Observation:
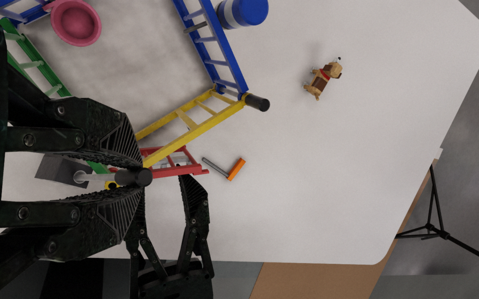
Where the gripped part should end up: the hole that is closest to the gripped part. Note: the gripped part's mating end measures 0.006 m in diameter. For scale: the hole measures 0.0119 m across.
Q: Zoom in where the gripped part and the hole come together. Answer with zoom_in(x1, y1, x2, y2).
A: zoom_in(30, 140, 130, 240)
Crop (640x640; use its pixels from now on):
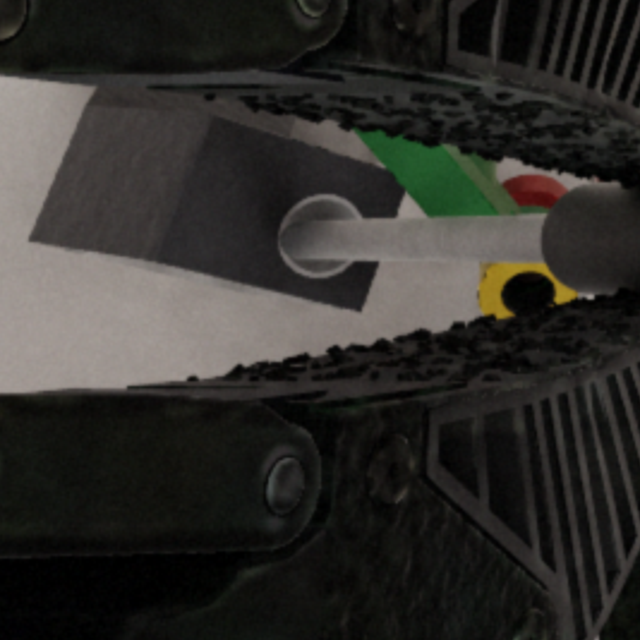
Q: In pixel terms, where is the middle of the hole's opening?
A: x=322, y=236
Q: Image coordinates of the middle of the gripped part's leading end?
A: x=290, y=240
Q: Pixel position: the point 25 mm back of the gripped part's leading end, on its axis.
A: x=344, y=239
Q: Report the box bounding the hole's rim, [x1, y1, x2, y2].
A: [283, 199, 359, 272]
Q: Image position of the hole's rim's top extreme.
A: x=330, y=199
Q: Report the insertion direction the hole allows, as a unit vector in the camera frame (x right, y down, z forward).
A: [-0.83, -0.01, 0.56]
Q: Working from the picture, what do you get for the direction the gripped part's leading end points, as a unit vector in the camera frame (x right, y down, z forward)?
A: [-0.73, 0.07, 0.68]
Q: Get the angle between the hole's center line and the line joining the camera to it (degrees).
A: 26
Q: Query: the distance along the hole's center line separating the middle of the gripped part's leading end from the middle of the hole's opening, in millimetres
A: 1
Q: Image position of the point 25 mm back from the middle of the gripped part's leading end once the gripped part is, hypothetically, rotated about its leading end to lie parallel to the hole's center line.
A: x=371, y=251
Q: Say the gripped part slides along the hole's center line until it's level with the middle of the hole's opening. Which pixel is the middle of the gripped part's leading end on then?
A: x=287, y=239
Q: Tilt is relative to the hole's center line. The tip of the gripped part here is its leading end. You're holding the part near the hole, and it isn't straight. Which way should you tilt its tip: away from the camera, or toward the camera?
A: toward
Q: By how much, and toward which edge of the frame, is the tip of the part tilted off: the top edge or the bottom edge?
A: 3° toward the bottom edge
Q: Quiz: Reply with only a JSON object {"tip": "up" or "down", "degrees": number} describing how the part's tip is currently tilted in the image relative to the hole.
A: {"tip": "down", "degrees": 3}
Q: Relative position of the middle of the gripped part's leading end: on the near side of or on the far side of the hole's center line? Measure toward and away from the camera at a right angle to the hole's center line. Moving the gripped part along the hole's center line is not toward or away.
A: near side
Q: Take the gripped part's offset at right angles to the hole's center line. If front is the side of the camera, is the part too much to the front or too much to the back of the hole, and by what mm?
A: Too much to the front, 5 mm.
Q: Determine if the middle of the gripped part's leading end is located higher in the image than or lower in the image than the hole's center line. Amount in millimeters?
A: 1 mm lower
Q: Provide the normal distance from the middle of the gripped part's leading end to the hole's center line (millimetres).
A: 5
